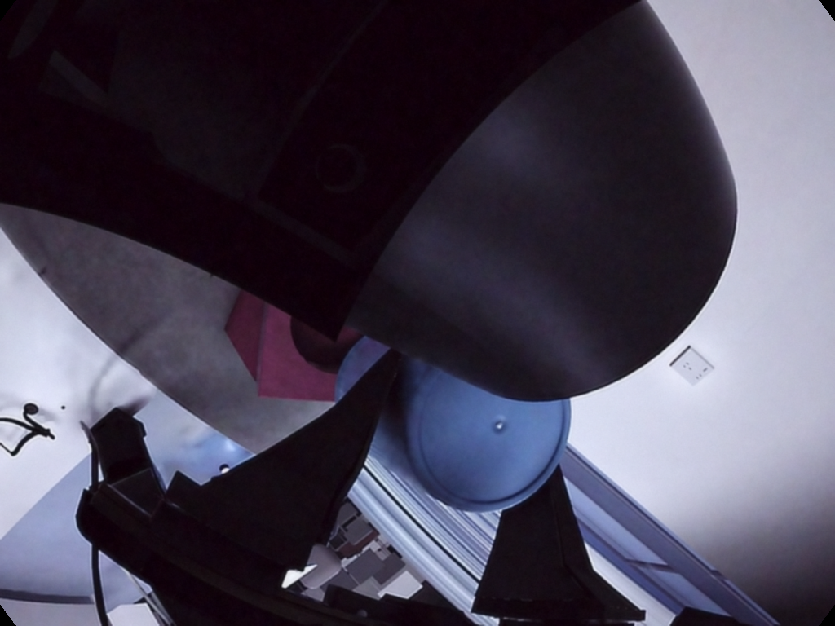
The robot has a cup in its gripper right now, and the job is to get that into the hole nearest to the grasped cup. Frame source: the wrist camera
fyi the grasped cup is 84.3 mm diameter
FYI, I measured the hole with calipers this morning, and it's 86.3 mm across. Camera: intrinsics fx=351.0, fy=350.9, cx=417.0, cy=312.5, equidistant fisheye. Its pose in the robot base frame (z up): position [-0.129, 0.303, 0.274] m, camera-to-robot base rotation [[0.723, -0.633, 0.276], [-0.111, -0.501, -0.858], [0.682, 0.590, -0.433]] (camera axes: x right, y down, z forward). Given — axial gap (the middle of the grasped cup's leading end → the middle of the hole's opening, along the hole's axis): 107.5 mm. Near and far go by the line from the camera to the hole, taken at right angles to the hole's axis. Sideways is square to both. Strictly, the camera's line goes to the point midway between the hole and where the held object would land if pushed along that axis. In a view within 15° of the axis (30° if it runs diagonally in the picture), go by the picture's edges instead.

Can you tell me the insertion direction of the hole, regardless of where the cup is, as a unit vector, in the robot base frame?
[-0.06, -0.67, -0.74]

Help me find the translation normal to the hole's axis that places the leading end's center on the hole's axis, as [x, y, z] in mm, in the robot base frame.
[13.2, 21.6, -20.4]

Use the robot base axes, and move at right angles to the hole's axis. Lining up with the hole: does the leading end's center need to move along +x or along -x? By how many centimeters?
1.32 cm +x

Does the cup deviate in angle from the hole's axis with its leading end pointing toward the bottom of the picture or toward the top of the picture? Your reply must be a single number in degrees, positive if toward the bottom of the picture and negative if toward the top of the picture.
5

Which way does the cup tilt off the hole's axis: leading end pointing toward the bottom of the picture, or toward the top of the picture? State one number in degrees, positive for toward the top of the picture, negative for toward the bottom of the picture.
-5

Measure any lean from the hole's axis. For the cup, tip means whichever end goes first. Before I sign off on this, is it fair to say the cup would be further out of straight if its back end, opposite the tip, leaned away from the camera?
No

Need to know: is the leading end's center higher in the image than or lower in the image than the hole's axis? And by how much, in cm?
2.39 cm lower

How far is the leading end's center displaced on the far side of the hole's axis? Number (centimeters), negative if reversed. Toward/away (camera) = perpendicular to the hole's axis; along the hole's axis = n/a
2.20

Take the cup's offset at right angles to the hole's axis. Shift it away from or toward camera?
Toward
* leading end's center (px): (407, 394)
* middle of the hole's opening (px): (341, 323)
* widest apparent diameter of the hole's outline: 102 px
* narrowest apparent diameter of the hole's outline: 97 px
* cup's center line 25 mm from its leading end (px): (419, 398)
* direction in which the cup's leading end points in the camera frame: [-0.27, 0.14, 0.95]
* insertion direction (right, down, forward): [-0.48, -0.07, 0.88]
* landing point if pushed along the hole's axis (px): (351, 359)
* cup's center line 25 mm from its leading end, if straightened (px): (429, 407)
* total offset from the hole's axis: 3.25 cm
